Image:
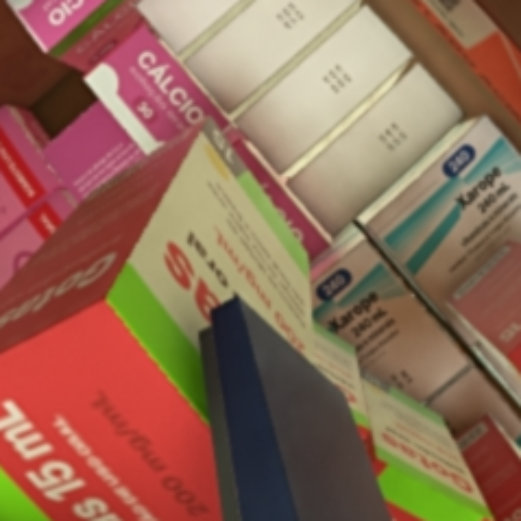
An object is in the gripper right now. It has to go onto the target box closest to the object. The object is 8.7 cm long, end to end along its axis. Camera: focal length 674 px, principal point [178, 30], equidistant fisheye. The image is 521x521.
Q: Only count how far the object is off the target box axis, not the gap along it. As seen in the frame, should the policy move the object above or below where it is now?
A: Below
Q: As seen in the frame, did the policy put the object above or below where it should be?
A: Above
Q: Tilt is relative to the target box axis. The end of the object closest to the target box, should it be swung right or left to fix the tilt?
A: It should be swung right.
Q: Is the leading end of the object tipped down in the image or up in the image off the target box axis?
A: Up
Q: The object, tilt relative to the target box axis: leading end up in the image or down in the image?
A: Up
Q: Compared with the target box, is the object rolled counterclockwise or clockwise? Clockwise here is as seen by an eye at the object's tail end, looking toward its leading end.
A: Clockwise
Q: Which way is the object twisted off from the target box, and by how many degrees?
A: Clockwise, 7°
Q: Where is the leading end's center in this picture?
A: [198, 224]
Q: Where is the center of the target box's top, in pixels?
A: [252, 220]
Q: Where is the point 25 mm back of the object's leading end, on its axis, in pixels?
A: [182, 270]
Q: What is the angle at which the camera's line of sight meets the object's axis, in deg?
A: 22
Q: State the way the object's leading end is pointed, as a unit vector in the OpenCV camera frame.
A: [0.15, -0.07, 0.99]
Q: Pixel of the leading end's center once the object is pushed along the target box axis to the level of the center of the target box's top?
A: [250, 206]
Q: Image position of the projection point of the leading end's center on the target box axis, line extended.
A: [203, 248]
